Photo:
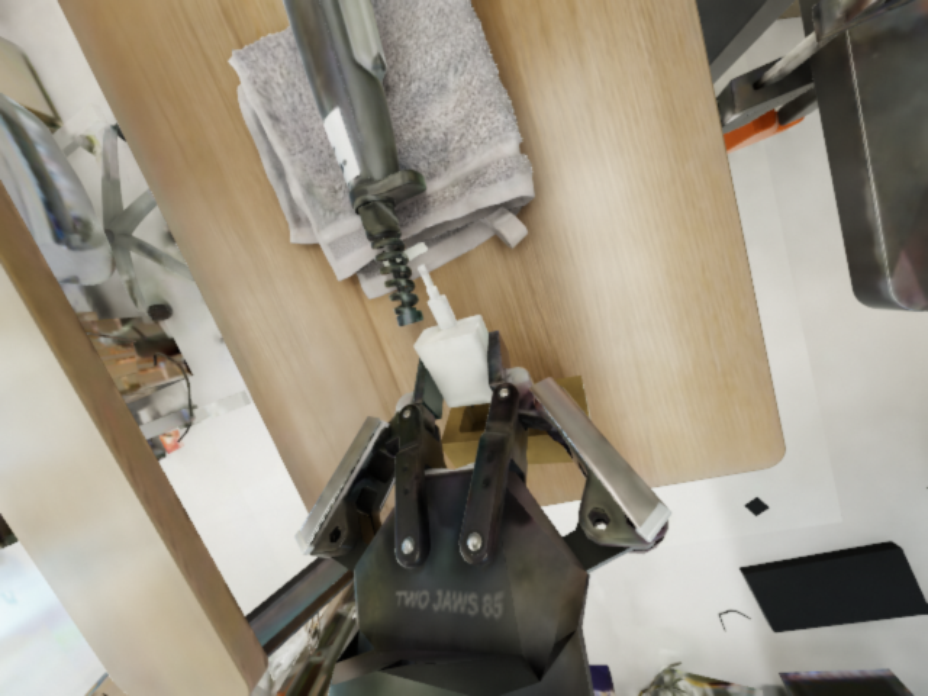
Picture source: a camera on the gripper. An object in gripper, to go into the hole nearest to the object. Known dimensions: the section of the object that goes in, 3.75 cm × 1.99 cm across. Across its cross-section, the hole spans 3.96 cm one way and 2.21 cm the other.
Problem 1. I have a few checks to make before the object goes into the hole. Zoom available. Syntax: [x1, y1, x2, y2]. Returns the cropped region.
[360, 210, 590, 440]
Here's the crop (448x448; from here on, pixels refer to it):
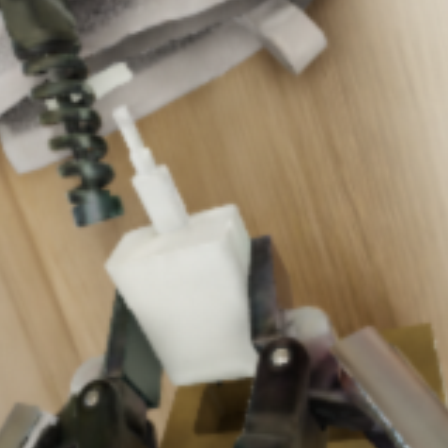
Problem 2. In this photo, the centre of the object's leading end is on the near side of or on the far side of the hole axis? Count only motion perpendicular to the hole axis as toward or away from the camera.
far side
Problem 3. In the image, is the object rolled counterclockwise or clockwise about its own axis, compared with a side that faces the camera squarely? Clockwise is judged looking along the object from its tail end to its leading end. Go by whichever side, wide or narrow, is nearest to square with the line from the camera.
clockwise
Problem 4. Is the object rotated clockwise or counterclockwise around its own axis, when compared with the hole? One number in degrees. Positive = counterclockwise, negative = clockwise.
-1
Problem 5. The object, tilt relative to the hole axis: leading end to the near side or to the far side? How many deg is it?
near side, 2 deg
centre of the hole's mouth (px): (251, 403)
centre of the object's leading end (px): (239, 378)
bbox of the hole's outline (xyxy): [191, 370, 311, 436]
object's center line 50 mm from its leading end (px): (178, 253)
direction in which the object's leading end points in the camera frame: [0.38, 0.80, 0.47]
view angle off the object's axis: 50 deg
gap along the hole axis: 10 mm
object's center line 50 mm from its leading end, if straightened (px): (177, 256)
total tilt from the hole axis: 2 deg
